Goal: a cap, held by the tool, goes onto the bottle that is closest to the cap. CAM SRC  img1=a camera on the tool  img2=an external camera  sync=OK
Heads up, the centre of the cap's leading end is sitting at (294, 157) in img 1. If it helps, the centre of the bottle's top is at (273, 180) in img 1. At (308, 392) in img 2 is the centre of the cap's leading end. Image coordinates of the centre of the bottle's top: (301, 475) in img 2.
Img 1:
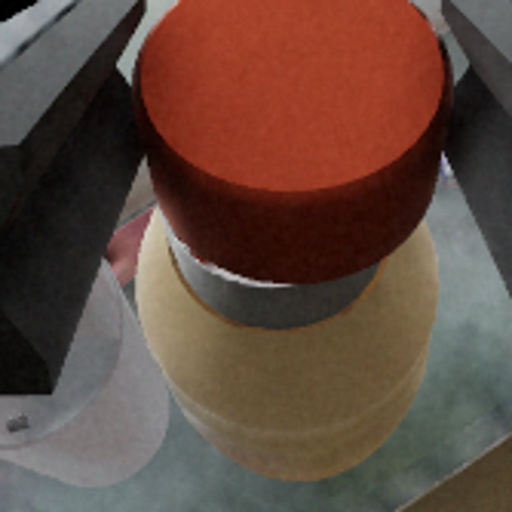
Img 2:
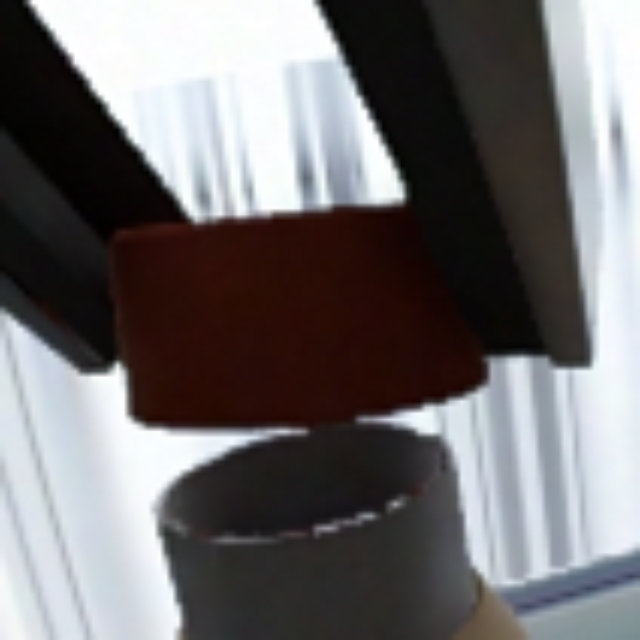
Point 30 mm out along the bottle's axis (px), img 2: (256, 219)
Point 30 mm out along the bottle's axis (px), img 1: (261, 75)
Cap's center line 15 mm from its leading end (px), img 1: (292, 90)
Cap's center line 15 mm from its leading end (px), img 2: (294, 257)
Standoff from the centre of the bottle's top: 10.5 mm
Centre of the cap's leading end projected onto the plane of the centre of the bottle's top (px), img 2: (324, 480)
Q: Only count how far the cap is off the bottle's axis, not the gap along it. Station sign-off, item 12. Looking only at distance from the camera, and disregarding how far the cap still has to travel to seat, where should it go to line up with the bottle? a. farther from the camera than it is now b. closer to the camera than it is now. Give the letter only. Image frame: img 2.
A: a
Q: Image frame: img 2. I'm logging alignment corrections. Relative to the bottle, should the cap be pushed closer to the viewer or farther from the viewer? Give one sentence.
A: It should be pushed farther from the viewer.
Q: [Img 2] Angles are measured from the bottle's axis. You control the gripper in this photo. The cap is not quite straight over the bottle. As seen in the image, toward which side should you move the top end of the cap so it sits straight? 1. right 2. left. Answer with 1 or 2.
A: 2
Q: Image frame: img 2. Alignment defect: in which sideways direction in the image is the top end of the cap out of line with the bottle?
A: Right
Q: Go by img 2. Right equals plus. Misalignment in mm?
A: 2.4 mm
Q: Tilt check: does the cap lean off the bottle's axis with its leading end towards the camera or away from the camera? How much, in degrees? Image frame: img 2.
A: 6.9° towards
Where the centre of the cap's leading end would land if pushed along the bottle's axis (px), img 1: (296, 189)
